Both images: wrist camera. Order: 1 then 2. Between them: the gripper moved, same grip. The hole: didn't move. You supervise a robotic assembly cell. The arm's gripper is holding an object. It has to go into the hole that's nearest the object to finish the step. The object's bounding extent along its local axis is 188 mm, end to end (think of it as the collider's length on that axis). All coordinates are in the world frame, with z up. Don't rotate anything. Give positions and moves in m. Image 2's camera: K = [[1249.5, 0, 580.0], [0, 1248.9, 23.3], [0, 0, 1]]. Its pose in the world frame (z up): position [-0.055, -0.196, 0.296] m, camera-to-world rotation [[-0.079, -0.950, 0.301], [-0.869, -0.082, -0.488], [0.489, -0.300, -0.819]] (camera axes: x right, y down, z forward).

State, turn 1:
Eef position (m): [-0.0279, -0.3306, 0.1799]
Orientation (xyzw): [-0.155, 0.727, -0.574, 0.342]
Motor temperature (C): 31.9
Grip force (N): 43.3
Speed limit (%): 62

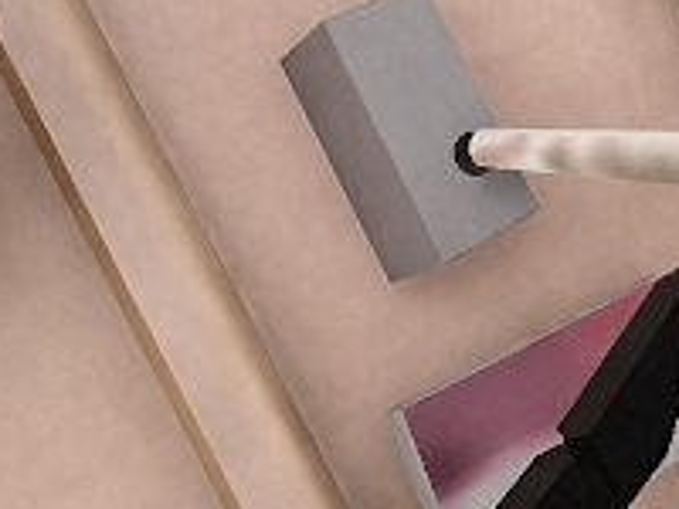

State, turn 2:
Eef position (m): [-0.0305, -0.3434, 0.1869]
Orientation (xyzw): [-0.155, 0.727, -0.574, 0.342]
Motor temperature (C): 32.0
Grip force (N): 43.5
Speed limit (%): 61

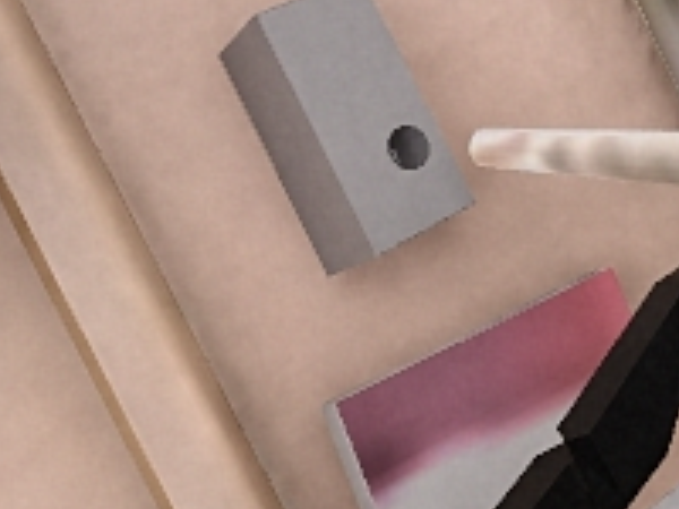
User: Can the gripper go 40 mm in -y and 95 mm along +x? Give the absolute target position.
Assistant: [0.0645, -0.3834, 0.1869]

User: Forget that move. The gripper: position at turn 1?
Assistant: [-0.0279, -0.3306, 0.1799]
